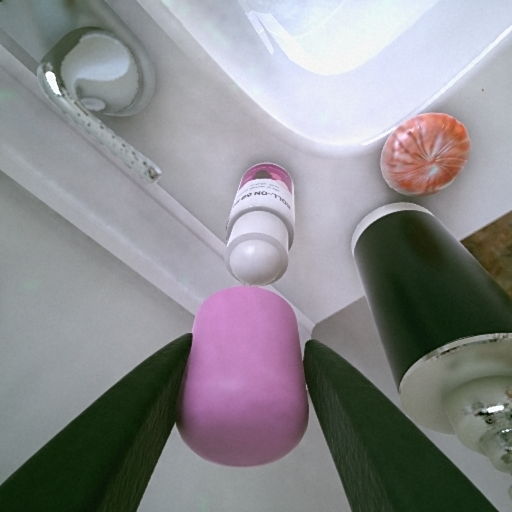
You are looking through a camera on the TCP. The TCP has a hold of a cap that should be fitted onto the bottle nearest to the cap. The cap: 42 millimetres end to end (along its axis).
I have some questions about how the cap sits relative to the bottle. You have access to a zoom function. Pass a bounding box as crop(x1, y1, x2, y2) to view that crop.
crop(140, 260, 330, 450)
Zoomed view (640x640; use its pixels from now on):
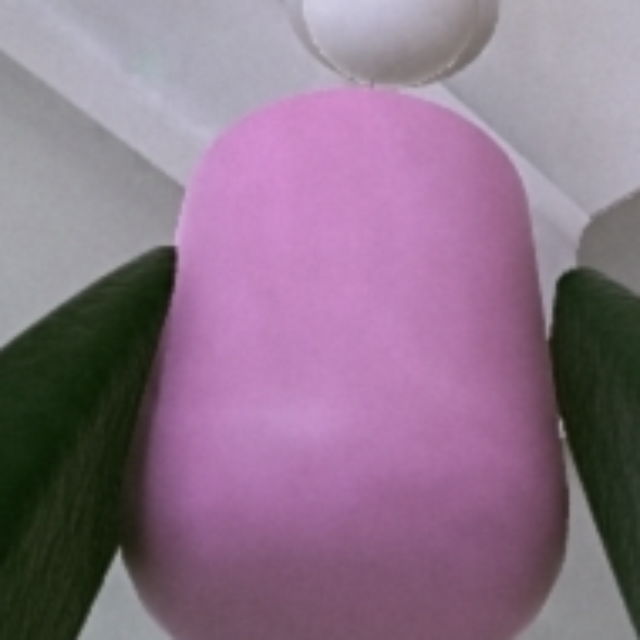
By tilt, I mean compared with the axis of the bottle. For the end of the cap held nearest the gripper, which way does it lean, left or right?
right
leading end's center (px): [356, 222]
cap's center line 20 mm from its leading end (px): [350, 381]
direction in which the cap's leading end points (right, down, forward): [0.00, -0.53, 0.85]
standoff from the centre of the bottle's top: 31 mm
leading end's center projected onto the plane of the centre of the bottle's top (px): [382, 52]
